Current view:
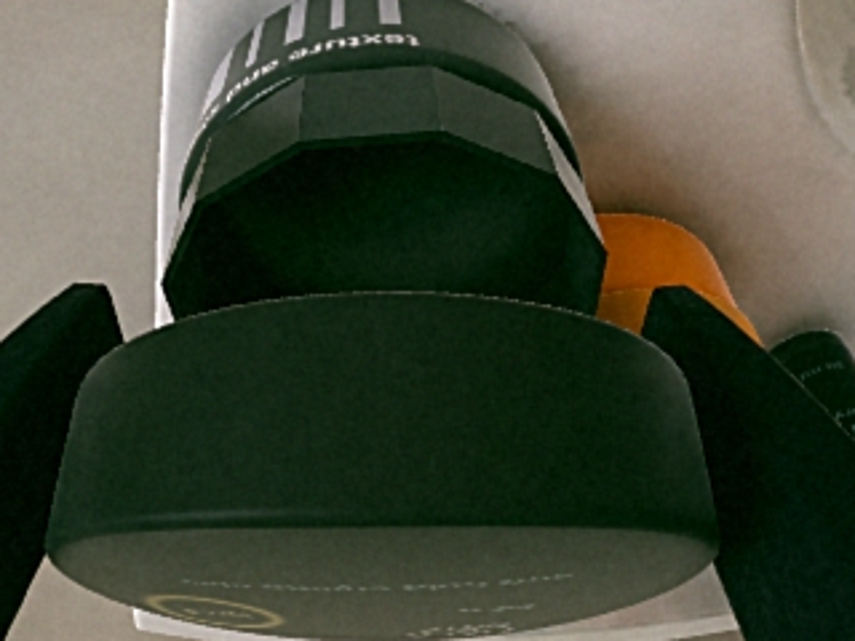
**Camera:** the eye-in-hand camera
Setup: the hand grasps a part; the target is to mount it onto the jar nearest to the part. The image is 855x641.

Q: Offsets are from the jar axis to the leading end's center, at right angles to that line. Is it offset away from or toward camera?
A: Toward
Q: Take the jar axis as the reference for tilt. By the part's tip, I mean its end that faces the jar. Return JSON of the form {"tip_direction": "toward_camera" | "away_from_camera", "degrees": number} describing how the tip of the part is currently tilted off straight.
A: {"tip_direction": "toward_camera", "degrees": 9}
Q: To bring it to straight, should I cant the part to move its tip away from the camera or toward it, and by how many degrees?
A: Tip away from the camera, 9°
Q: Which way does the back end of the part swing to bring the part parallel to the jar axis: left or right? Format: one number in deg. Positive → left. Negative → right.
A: -1
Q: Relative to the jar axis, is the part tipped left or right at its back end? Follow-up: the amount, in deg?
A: 1° left
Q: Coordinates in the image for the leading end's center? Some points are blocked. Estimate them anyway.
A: (383, 451)
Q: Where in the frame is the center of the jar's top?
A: (385, 314)
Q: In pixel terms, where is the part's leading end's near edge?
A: (374, 284)
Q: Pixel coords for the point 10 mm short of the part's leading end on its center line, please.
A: (382, 528)
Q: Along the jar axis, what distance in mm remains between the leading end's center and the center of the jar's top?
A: 25 mm
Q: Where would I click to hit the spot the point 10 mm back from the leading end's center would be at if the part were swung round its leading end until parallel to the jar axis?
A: (384, 524)
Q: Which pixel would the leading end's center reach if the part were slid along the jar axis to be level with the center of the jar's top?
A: (379, 299)
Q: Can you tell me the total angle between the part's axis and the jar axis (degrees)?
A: 9
